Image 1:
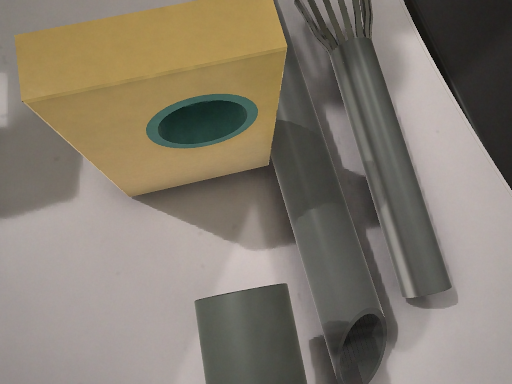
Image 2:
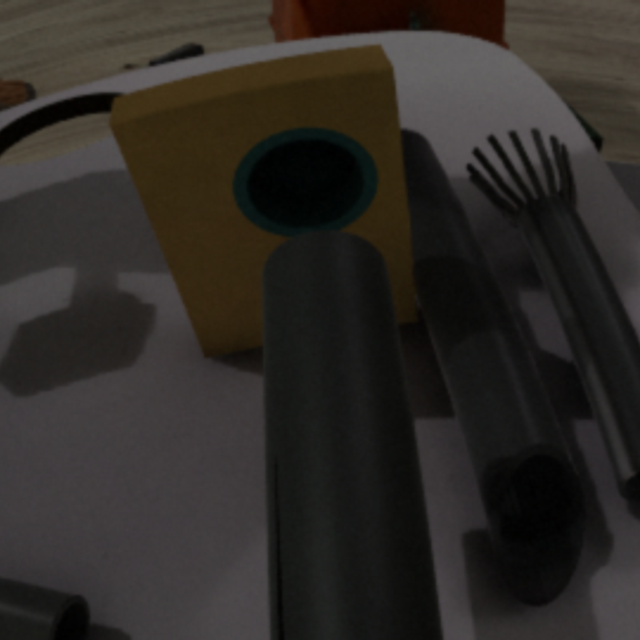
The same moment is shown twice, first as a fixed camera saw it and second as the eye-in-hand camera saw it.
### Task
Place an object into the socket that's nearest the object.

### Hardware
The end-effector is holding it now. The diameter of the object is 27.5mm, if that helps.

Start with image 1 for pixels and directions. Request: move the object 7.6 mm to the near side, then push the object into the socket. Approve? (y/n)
No. That move goes the wrong way. Tilt the object's rear end 3 degrees right, pivoting on its leading end. Shift the object 7.6 mm to the far side. Then push it straight in.
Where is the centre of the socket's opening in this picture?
(203, 124)
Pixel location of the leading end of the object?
(241, 291)
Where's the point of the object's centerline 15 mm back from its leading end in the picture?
(250, 345)
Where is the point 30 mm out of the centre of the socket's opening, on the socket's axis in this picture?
(222, 205)
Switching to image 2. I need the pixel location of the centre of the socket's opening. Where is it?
(305, 184)
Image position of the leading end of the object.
(324, 276)
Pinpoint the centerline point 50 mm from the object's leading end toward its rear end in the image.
(339, 429)
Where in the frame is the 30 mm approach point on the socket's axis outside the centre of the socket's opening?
(317, 237)
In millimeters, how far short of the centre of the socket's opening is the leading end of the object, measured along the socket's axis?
58.6 mm
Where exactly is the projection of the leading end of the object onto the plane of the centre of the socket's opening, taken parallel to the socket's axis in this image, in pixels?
(299, 163)
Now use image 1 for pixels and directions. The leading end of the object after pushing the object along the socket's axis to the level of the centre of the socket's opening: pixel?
(199, 114)
